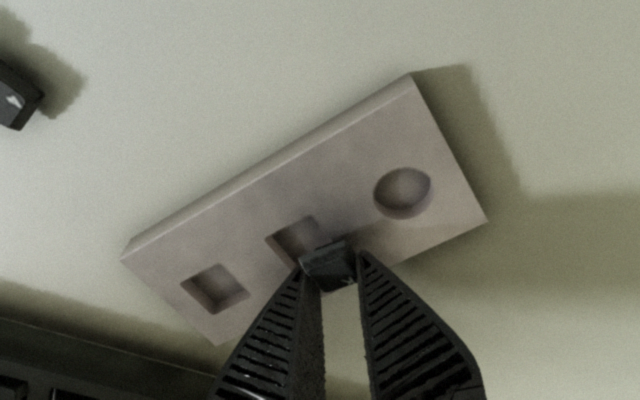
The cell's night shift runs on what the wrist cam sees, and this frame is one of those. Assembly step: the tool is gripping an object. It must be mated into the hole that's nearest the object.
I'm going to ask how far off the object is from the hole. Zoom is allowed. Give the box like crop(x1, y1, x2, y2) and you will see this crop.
crop(240, 110, 490, 360)
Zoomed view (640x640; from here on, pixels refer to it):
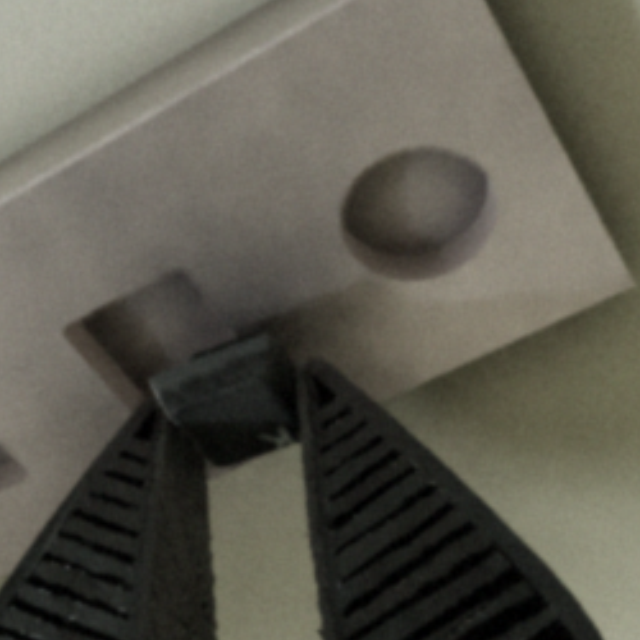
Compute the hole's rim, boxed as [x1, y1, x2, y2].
[58, 264, 259, 423]
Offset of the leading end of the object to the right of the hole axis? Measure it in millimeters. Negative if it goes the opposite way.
10.8
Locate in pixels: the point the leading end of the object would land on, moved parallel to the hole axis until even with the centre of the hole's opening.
(239, 352)
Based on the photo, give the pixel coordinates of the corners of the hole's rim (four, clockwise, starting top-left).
(58, 329), (180, 264), (259, 365), (141, 423)
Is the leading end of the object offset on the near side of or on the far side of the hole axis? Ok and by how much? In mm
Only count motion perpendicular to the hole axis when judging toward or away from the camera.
Far side, 0.4 mm
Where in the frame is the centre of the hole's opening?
(159, 348)
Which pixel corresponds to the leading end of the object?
(239, 366)
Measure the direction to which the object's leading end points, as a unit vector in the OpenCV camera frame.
[0.01, -0.64, 0.77]
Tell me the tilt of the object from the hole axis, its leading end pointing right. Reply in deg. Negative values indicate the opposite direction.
0
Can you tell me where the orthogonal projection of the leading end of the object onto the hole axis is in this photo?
(158, 362)
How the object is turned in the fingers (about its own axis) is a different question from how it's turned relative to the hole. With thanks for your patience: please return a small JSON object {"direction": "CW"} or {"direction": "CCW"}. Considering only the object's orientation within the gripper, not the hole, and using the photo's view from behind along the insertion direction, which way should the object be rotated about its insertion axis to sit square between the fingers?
{"direction": "CW"}
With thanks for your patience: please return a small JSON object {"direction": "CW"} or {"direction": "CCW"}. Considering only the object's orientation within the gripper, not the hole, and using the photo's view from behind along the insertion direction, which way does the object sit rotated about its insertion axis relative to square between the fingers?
{"direction": "CCW"}
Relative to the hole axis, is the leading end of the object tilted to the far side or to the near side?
Near side
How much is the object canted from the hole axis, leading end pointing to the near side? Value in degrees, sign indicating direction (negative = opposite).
8
